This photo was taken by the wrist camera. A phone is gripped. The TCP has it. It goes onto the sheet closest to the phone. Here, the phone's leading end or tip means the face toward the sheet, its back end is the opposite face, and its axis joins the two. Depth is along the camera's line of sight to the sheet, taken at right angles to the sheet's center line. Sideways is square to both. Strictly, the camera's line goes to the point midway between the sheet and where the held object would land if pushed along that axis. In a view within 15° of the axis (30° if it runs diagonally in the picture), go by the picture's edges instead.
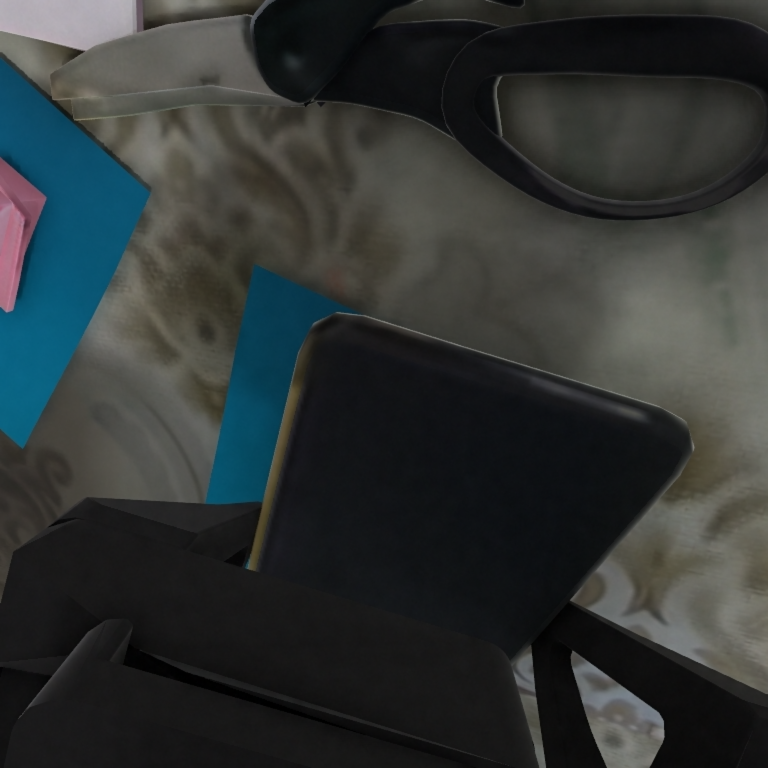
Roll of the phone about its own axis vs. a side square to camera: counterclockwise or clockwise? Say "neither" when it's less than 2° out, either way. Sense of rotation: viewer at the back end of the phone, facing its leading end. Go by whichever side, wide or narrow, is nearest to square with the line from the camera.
clockwise
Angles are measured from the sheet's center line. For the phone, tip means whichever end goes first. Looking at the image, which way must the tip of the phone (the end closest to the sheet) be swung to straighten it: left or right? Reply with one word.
right
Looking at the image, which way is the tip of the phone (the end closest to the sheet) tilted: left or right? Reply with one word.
left
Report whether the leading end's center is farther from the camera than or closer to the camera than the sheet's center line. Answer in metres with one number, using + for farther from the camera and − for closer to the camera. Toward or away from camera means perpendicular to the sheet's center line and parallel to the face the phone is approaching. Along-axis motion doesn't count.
-0.0209
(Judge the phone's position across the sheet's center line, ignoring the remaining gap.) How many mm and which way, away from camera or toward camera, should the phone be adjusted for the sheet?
20.9 mm away from the camera.
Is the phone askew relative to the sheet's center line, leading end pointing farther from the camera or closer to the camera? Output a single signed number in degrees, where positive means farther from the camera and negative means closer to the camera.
-3.5
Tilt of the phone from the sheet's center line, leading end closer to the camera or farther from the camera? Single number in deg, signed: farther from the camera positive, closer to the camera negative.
-3.5
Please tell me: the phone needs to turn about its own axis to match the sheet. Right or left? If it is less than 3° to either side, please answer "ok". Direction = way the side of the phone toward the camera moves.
ok
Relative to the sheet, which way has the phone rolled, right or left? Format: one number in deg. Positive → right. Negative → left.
-0.7
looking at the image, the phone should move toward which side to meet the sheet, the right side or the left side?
the left side
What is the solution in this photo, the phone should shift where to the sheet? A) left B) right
A
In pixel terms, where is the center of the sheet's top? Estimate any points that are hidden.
[336, 503]
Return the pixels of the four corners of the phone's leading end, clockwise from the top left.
[322, 292], [694, 415], [436, 747], [224, 684]
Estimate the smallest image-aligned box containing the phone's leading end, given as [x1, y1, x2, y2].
[224, 292, 694, 747]
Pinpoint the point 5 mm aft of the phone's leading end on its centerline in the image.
[394, 601]
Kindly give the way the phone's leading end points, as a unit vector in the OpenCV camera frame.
[0.14, -0.55, 0.82]
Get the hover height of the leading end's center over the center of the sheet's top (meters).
0.0397 m
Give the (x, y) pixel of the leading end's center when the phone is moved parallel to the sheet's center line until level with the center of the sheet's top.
[431, 506]
